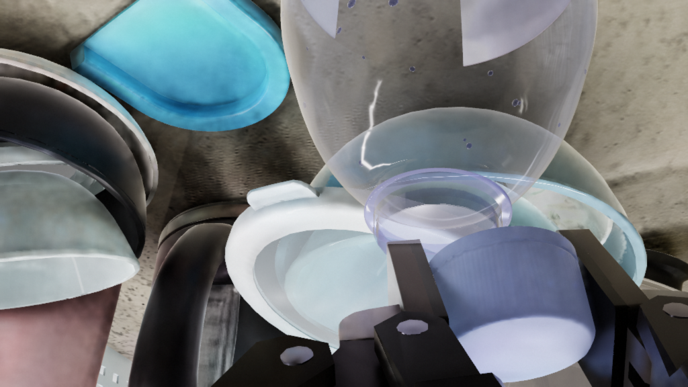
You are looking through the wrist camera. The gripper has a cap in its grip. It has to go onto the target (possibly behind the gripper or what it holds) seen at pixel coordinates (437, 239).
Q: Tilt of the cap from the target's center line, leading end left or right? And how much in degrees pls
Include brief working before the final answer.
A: Leading end at x=499, y=267
10 mm back along its center line: x=508, y=312
If it were straight, that would be at x=502, y=312
The difference has a component of 6.3 px right
At about 5.28 px/mm, that's 6.3 / 5.28 = 1.2 mm
Its tail end leans asin(1.2 / 10) = 7° that way, so its leading end points left
Answer: left, 7 deg

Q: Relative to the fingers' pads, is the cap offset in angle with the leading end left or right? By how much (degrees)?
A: 0 deg

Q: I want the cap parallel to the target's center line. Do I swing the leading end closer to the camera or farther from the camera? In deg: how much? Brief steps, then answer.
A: If it were straight, the cap would be seen about 60° from end-on
It's seen about 60° from end-on
Its tail end leans 60 - 60 = 0°
Answer: 0 deg

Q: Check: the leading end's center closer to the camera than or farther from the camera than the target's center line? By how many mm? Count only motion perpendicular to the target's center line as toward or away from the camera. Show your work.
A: Leading end at x=499, y=267, target at x=437, y=239
Gap along the axis ≈ 5.7 mm
Pushed straight on, it lands at x=498, y=243
Its miss has a component of 6.2 px farther from the camera
Scale that way ≈ 2.6 px/mm
Offset = 6.2 / 2.6 = 2.4 mm
Answer: farther, 2.4 mm
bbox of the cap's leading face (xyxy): [424, 225, 575, 304]
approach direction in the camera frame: [0.06, -0.81, 0.58]
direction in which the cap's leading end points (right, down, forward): [-0.06, -0.80, 0.60]
